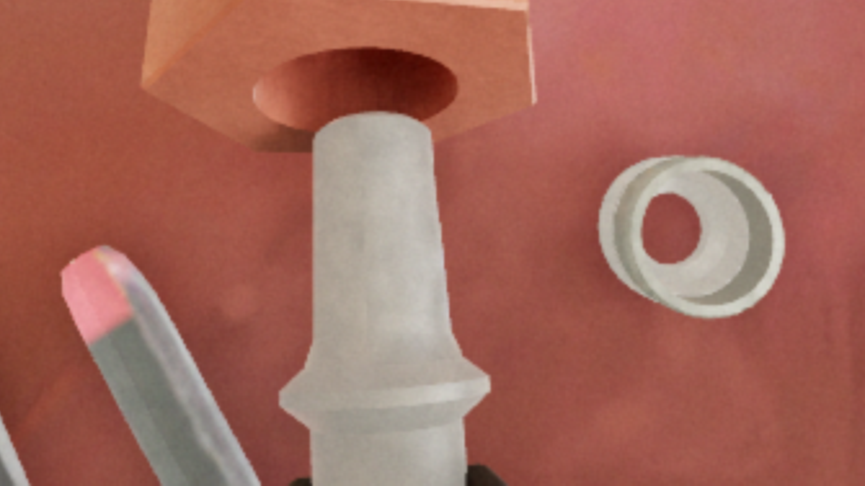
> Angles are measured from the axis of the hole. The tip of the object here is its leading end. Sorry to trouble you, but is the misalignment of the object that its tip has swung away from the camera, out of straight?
Yes

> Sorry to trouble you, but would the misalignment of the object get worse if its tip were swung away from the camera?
Yes

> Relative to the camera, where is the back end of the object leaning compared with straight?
Toward the camera

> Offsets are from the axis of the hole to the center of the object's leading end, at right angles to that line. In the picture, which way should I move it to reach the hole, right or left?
left

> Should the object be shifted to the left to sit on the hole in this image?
Yes

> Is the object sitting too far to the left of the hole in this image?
No

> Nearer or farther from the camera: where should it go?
nearer
